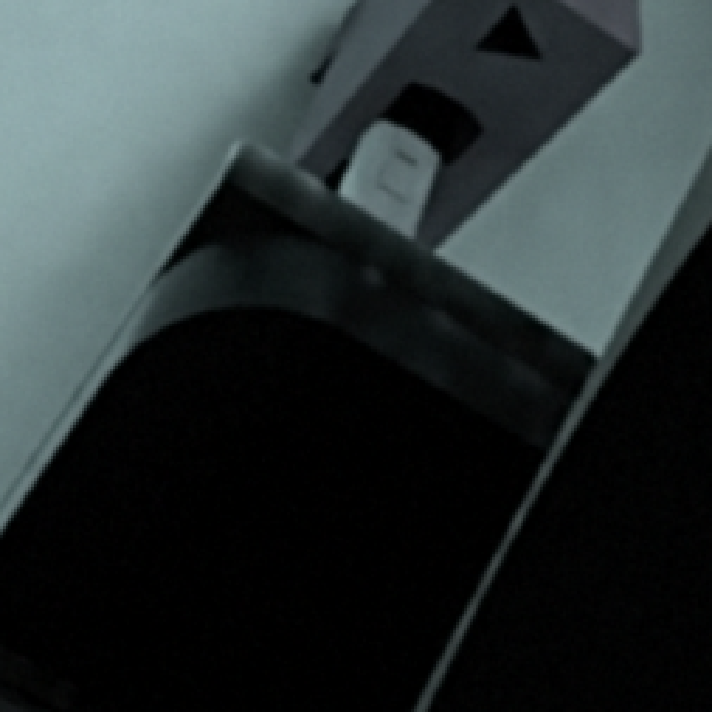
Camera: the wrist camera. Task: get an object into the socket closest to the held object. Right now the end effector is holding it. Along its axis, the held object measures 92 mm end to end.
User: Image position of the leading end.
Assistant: (401, 146)

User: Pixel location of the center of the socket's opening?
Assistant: (432, 123)

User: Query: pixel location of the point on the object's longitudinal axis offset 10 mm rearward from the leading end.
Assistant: (379, 204)

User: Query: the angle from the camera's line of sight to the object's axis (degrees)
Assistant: 56 degrees

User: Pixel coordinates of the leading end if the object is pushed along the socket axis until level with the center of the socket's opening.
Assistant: (406, 130)

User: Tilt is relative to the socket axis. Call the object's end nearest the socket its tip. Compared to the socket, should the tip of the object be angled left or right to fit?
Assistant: Left.

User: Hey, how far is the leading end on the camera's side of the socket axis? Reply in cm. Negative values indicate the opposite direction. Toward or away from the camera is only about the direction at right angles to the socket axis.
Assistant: -0.29

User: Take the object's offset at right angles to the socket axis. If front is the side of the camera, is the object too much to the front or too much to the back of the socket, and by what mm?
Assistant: Too much to the back, 2.9 mm.

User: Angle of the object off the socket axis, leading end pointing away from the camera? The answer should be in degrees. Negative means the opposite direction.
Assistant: -12

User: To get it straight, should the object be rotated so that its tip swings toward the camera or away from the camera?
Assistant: Away from the camera
